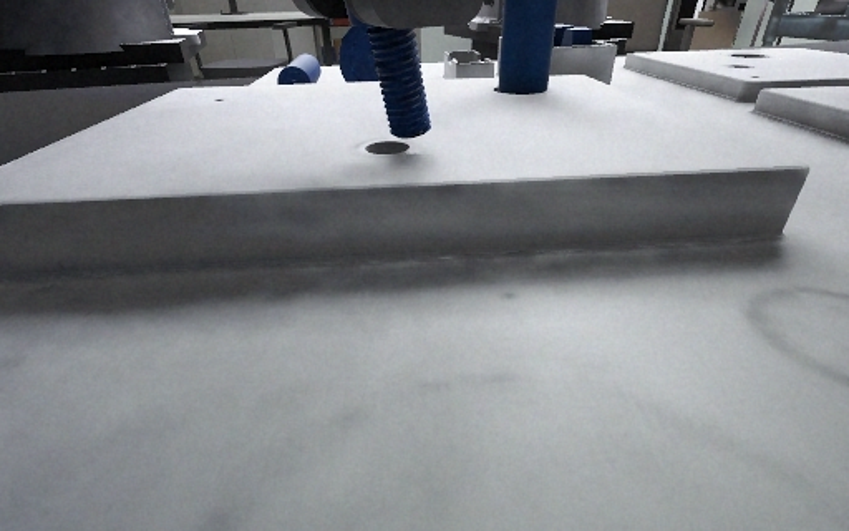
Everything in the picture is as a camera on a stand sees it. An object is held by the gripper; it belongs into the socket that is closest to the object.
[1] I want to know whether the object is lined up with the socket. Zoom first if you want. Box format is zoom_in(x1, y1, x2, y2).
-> zoom_in(340, 0, 540, 200)
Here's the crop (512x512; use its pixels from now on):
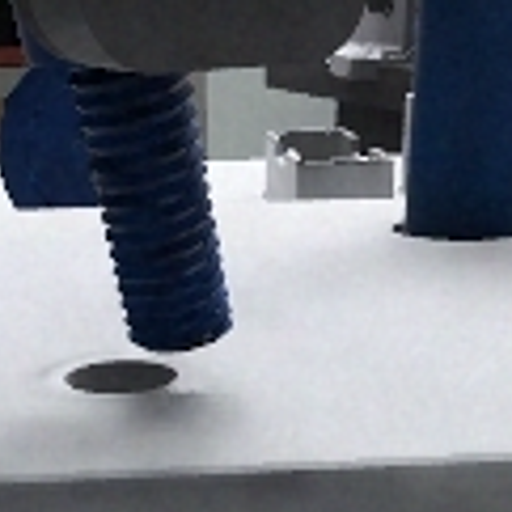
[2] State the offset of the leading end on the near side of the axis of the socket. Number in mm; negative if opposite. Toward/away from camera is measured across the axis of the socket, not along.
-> 3.3
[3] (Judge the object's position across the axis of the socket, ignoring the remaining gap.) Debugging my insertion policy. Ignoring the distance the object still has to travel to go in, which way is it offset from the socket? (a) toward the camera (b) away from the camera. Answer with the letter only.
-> a
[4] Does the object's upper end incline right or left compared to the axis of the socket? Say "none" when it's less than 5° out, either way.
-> left
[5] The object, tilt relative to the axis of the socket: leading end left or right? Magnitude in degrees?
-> right, 9°
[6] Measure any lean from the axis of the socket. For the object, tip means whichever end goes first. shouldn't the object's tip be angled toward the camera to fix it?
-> yes
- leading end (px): (181, 332)
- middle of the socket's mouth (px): (120, 375)
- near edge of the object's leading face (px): (184, 354)
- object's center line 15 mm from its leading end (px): (138, 124)
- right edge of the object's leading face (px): (233, 321)
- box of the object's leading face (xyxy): [129, 309, 233, 356]
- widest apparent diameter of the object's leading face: 106 px
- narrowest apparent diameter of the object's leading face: 42 px
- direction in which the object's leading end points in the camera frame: [0.17, 0.75, 0.64]
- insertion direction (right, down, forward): [0.02, 0.85, 0.52]
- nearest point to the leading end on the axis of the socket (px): (116, 323)
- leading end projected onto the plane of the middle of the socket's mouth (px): (183, 385)
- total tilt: 12°
